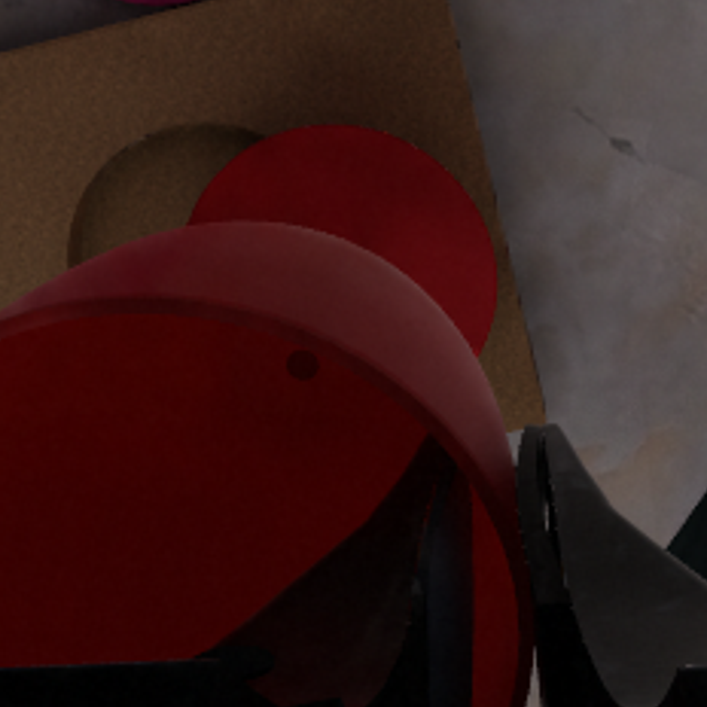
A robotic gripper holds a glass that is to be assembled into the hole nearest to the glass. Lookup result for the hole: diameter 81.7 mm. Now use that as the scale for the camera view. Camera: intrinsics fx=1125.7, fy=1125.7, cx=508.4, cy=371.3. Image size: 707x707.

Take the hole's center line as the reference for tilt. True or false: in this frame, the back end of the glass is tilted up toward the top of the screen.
False
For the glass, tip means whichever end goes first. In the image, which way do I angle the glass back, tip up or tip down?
Tip down
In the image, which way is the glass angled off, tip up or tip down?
Tip up
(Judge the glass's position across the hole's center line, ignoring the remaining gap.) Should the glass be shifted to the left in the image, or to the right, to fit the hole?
It should be shifted to the left.
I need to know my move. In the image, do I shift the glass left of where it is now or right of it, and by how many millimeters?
Left of it, 39 mm
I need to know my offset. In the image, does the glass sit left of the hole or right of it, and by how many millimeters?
Right of it, 39 mm
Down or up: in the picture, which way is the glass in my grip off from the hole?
up
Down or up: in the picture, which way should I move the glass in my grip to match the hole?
down
